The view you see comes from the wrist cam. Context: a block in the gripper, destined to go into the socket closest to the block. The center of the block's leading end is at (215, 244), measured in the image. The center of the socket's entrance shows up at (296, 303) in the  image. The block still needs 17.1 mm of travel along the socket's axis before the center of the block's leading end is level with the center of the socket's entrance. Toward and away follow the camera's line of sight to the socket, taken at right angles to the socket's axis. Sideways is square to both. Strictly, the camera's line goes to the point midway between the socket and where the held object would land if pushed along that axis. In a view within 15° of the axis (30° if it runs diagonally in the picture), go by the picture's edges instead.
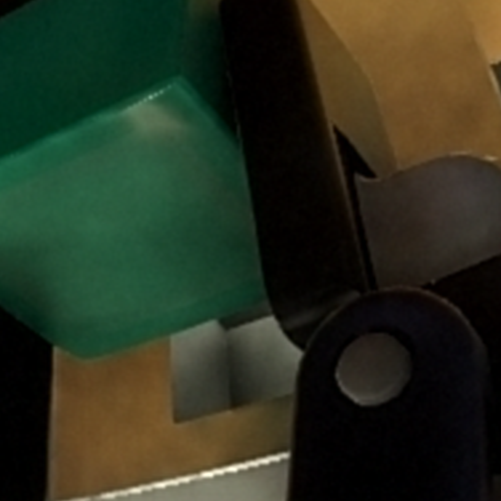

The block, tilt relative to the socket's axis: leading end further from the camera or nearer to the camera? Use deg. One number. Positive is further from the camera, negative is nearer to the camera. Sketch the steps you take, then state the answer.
If it were straight, the block would be seen about 41° from end-on
It's seen about 47° from end-on
Its back end leans 47 - 41 = 6° further from the camera, so its leading end points nearer to the camera
Answer: -6
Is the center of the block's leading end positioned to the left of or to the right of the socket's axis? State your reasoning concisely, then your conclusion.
Leading end at (215, 244), socket at (296, 303)
Gap along the axis ≈ 17.1 mm
Pushed straight in, it lands at (269, 310)
Its miss has a component of 26.3 px to the left
Scale that way ≈ 7.72 px/mm
Offset = 26.3 / 7.72 = 3.4 mm
Answer: left
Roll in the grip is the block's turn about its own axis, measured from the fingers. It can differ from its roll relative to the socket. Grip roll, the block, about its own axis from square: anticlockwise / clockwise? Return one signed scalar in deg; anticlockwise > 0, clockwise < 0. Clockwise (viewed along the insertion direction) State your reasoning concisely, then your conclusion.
Across its leading end, its midline runs from (91, 291) to (352, 188)
Square in the fingers, that would run from (91, 294) to (352, 186)
So it's rolled about 1° clockwise
Answer: -1
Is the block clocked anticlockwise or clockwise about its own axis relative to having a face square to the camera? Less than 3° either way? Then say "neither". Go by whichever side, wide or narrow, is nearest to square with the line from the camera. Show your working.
Across its leading end, its midline runs from (91, 291) to (352, 188)
Square to the camera, that would run from (104, 346) to (323, 140)
So it's rolled about 30° clockwise
Answer: clockwise
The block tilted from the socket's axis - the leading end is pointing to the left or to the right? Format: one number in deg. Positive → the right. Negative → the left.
4
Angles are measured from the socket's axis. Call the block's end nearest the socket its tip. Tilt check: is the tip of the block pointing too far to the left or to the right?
right
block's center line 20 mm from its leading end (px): (118, 141)
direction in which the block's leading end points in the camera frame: [0.50, 0.66, 0.56]
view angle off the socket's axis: 35°
